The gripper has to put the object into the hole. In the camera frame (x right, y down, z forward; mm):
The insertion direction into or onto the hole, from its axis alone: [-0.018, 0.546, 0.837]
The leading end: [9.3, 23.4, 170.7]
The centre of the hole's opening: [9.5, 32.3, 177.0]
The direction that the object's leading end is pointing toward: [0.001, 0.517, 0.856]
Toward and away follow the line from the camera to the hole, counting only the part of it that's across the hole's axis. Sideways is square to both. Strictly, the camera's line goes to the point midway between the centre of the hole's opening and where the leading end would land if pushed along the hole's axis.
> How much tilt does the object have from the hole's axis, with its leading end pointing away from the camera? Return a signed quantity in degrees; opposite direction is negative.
2
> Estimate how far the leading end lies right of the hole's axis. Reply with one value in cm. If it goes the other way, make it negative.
-0.11
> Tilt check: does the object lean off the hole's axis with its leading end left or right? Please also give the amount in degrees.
Right, 1°
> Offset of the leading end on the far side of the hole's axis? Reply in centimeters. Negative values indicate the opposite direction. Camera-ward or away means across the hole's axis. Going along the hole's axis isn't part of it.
0.39
